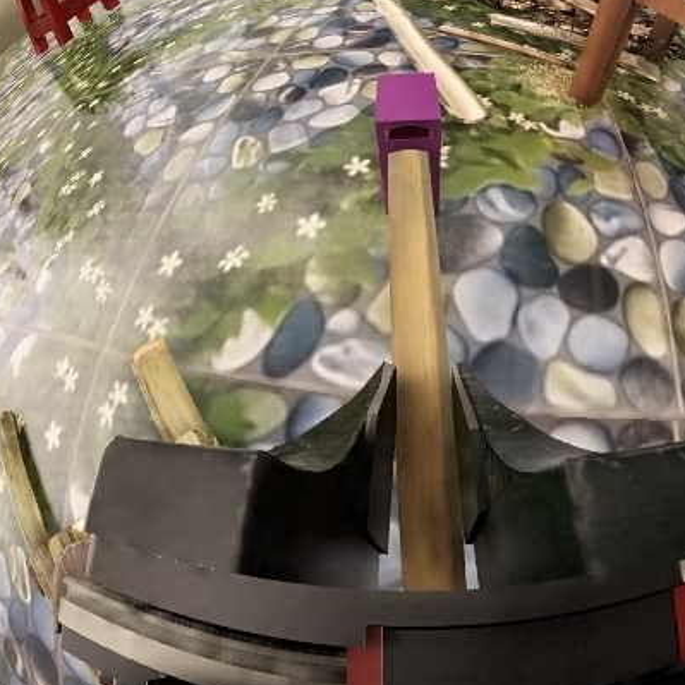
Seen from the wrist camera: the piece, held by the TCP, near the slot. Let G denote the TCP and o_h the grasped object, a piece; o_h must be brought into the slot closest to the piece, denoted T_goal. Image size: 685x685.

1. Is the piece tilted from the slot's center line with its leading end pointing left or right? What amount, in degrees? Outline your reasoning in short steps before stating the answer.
Leading end at [407, 154]
50 mm back along its center line: [411, 222]
If it were straight, that would be at [411, 222]
The difference has a component of 0.4 px right
At about 2.11 px/mm, that's 0.4 / 2.11 = 0.2 mm
Its back end leans asin(0.2 / 50) = 0° that way
So: 0°

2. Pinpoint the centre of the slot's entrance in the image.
[408, 132]

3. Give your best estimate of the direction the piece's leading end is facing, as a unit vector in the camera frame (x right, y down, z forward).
[-0.06, -0.89, 0.46]

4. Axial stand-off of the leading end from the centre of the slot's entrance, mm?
15.7 mm

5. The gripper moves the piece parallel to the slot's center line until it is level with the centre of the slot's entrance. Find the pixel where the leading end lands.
[407, 137]
